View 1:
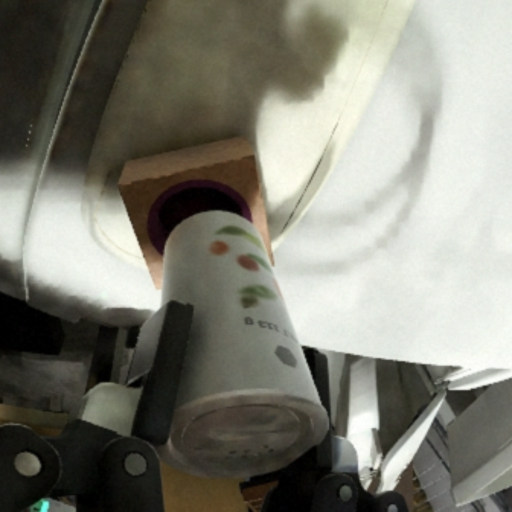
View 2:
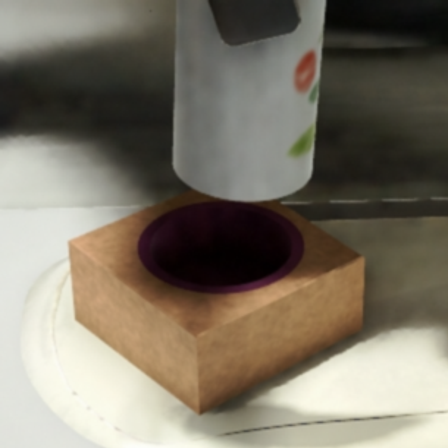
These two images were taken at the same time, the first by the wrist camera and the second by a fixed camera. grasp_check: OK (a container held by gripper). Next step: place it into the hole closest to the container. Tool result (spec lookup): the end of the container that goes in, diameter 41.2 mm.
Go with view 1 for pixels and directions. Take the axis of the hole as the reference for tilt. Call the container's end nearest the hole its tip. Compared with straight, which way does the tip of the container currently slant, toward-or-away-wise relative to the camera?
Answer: Away from the camera
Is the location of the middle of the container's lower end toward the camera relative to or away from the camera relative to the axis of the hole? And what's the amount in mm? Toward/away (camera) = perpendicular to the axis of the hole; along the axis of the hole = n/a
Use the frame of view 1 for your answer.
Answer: Toward, 4.9 mm
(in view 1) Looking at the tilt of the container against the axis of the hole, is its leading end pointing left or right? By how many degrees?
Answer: Left, 1 deg
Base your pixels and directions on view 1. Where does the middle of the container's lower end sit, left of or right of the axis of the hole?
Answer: Right
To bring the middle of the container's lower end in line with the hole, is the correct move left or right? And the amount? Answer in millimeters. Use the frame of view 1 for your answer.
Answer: Left, 5.4 mm
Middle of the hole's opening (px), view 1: (199, 227)
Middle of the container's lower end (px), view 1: (214, 255)
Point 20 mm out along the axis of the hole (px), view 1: (201, 251)
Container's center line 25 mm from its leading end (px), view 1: (219, 292)
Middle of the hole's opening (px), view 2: (221, 245)
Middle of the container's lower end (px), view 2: (242, 165)
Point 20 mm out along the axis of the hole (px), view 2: (220, 191)
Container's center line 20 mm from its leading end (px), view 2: (245, 106)
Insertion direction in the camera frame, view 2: [-0.07, 0.79, 0.61]
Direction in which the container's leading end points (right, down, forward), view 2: [-0.12, 0.80, 0.59]
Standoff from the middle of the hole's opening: 30.4 mm
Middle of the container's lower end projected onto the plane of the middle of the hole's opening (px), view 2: (244, 249)
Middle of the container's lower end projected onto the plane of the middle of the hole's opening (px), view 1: (210, 217)
